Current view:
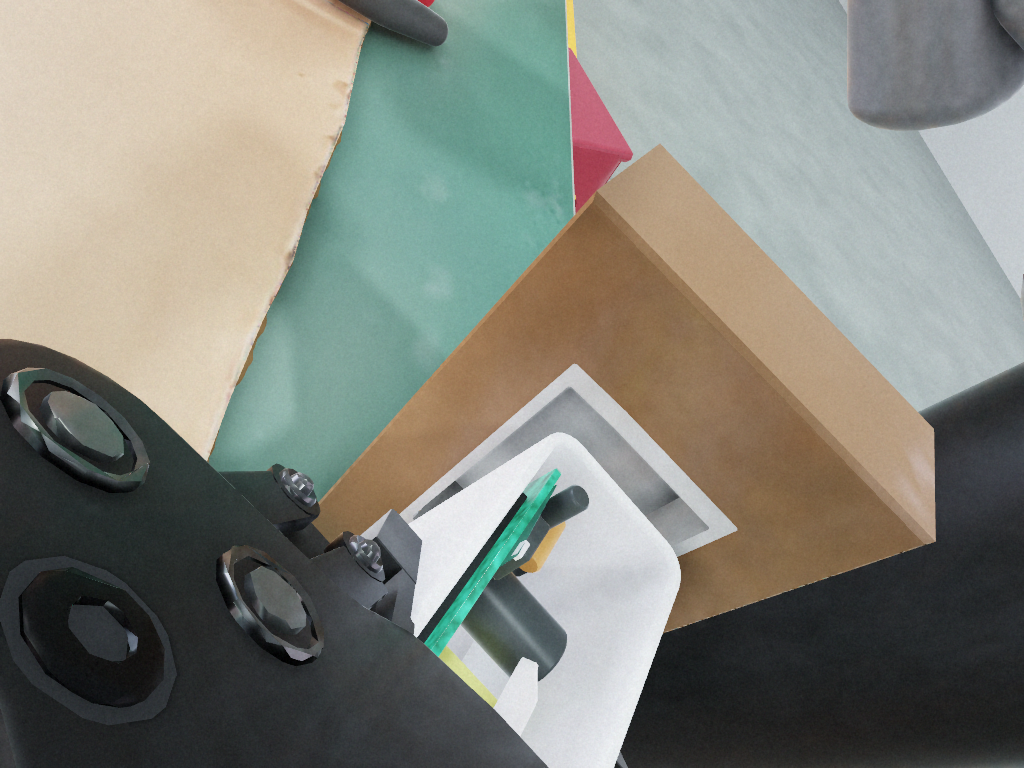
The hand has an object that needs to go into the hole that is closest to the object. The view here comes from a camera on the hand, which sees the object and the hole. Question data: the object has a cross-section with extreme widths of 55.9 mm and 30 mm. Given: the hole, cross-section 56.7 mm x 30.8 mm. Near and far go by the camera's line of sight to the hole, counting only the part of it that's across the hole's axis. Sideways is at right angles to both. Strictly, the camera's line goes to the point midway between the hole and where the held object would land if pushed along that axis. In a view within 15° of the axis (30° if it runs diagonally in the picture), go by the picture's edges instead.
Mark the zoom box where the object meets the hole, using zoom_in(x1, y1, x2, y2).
zoom_in(290, 218, 840, 768)
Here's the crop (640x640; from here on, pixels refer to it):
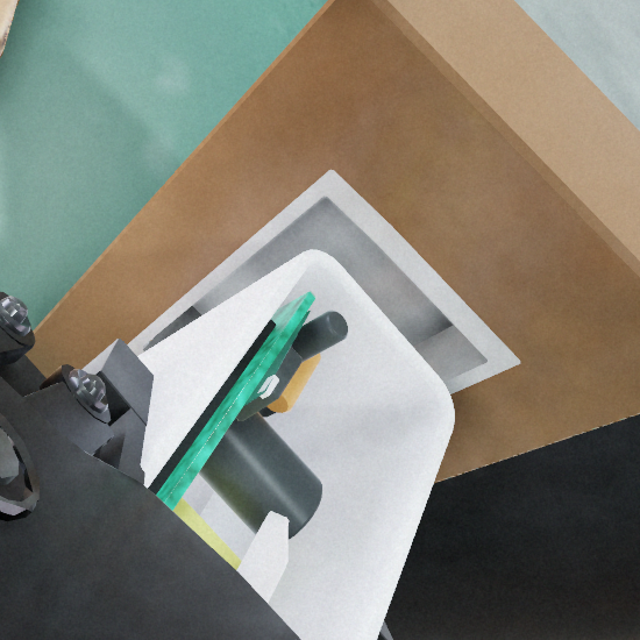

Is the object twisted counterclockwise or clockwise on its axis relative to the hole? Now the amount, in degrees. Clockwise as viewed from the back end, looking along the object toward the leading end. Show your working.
Across its leading end, its midline runs from (204, 316) to (320, 444)
Matched to the hole, that would run from (200, 319) to (324, 442)
So it's rolled about 4° clockwise
Final answer: Clockwise, 4°

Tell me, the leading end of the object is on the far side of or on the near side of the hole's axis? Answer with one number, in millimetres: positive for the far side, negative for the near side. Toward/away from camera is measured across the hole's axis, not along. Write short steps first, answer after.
Leading end at (262, 381), hole at (287, 353)
Gap along the axis ≈ 4.7 mm
Pushed straight in, it lands at (276, 361)
Its miss has a component of 12.4 px to the far side
Scale that way ≈ 3.99 px/mm
Offset = 12.4 / 3.99 = 3.1 mm
Final answer: 3.1

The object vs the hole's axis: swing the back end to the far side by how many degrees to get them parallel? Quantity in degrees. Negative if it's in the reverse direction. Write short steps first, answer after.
If it were straight, the object would be seen about 54° from end-on
It's seen about 53° from end-on
Its back end leans 54 - 53 = 1° to the near side, so its leading end points to the far side
Final answer: 1

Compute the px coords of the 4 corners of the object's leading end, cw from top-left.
(118, 370), (323, 242), (457, 395), (219, 479)

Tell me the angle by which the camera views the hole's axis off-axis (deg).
51°

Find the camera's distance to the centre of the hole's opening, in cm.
12.0 cm

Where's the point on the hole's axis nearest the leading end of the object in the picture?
(273, 373)
